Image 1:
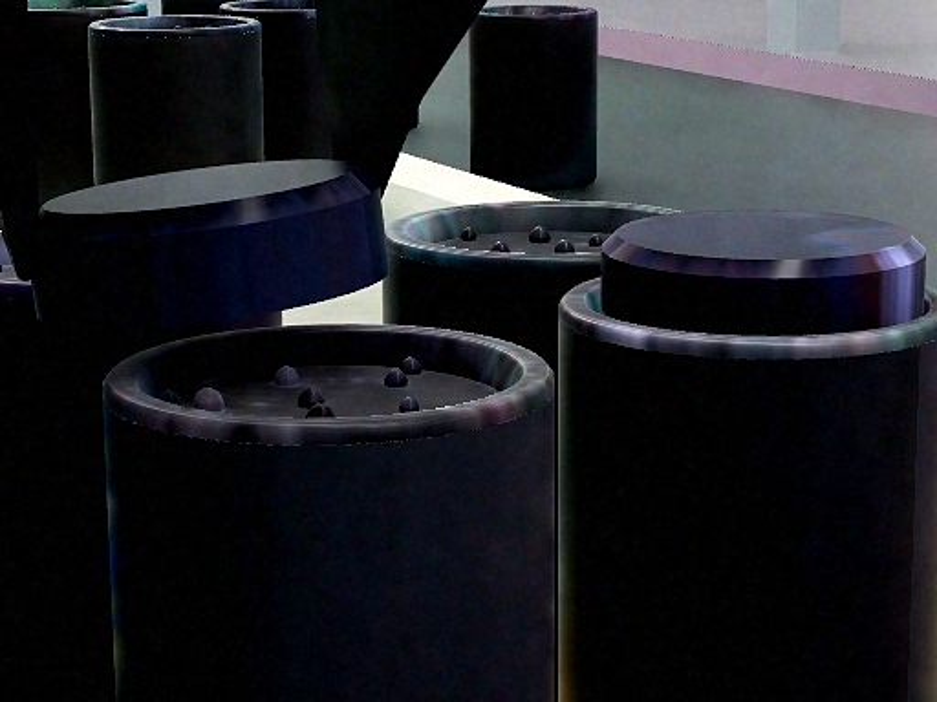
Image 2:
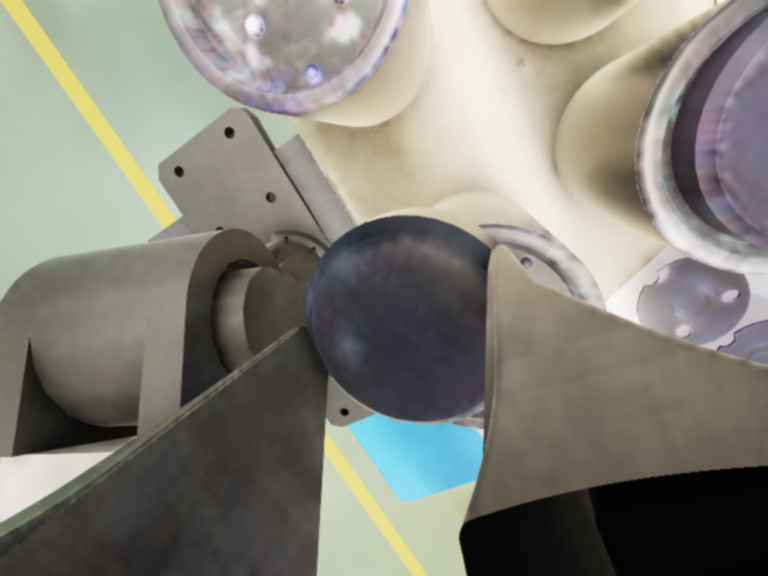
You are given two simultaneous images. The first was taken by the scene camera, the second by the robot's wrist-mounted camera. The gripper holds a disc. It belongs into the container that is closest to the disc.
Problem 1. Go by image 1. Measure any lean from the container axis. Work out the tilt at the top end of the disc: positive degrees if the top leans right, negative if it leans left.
-6°
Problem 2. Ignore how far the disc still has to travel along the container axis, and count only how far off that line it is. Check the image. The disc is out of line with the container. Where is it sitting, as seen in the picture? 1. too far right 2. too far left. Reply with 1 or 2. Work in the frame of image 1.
2
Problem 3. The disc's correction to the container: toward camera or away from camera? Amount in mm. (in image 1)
Toward camera, 16.1 mm.
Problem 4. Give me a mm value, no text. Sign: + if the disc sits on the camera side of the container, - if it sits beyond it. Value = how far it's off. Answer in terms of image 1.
-16.1
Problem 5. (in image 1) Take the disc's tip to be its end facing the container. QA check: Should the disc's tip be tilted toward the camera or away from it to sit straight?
The tip should be tilted 2° away from the camera.
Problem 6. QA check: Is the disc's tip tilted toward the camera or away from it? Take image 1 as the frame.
The tip is tilted 2° toward the camera.
